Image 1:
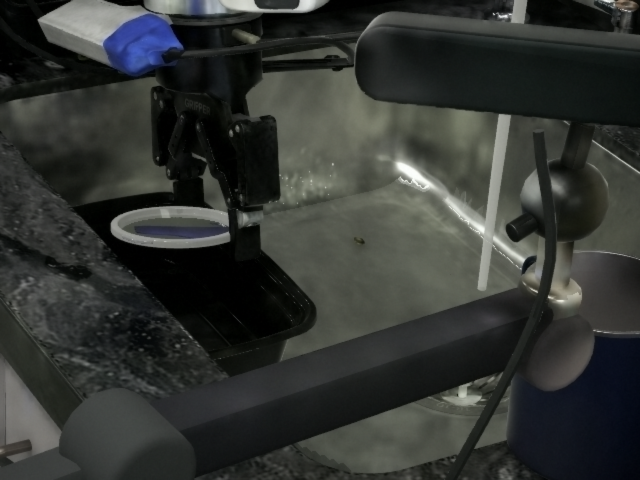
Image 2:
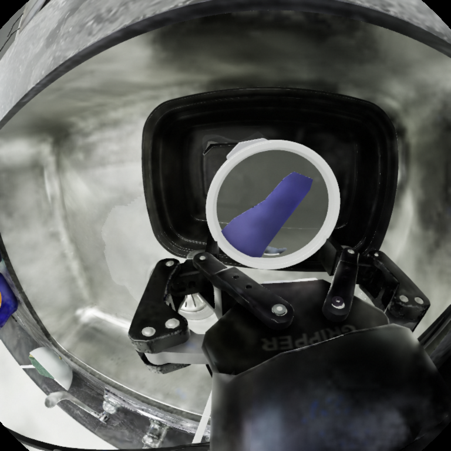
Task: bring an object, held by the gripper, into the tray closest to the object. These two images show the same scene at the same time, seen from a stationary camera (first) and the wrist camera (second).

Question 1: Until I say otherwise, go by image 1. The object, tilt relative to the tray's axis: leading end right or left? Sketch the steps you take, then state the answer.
Leading end at (180, 232)
10 mm back along its center line: (180, 219)
If it were straight, that would be at (180, 220)
The difference has a component of 0.4 px left
At about 1.43 px/mm, that's 0.4 / 1.43 = 0.3 mm
Its tail end leans asin(0.3 / 10) = 2° that way, so its leading end points right
Answer: right
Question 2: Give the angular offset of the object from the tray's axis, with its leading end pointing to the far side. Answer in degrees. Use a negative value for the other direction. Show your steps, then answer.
If it were straight, the object would be seen about 61° from end-on
It's seen about 74° from end-on
Its tail end leans 74 - 61 = 13° to the far side, so its leading end points to the near side
Answer: -13
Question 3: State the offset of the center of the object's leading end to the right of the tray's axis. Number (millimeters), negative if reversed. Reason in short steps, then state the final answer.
Leading end at (180, 232), tray at (164, 269)
Gap along the axis ≈ 24.0 mm
Pushed straight in, it lands at (178, 262)
Its miss has a component of 14.0 px right
Scale that way ≈ 1.42 px/mm
Offset = 14.0 / 1.42 = 9.9 mm
Answer: 9.9
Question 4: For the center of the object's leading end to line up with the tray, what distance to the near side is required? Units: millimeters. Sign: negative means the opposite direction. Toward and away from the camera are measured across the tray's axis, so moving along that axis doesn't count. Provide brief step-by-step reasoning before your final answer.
Leading end at (180, 232), tray at (164, 269)
Gap along the axis ≈ 24.0 mm
Pushed straight in, it lands at (178, 262)
Its miss has a component of 7.4 px to the far side
Scale that way ≈ 0.7 px/mm
Offset = 7.4 / 0.7 = 10.6 mm
Answer: 10.6
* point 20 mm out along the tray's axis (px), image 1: (165, 244)
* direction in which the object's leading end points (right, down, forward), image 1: [-0.02, 0.96, 0.27]
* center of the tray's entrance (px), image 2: (267, 185)
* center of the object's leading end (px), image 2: (272, 211)
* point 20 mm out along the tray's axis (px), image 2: (266, 190)
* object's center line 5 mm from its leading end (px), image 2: (273, 213)
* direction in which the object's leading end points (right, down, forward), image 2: [0.02, -0.43, 0.90]
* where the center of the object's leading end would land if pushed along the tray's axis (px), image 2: (273, 202)
